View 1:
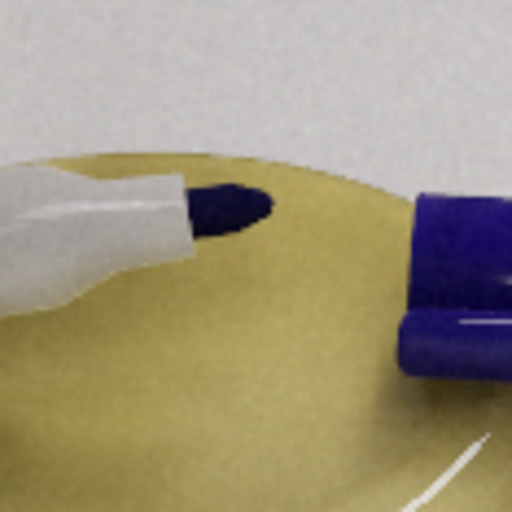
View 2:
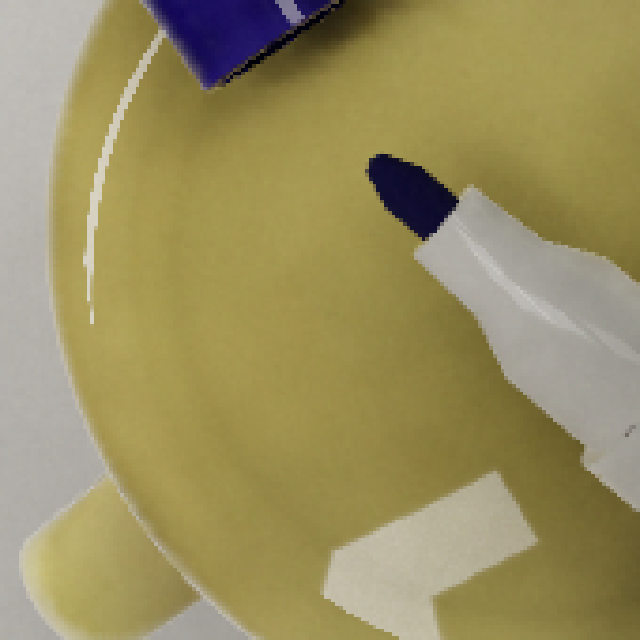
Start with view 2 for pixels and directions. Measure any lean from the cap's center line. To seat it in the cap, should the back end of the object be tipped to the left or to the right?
left

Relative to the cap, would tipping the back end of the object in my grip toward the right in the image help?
No

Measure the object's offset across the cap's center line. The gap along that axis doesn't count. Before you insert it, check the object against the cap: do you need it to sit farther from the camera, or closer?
Farther
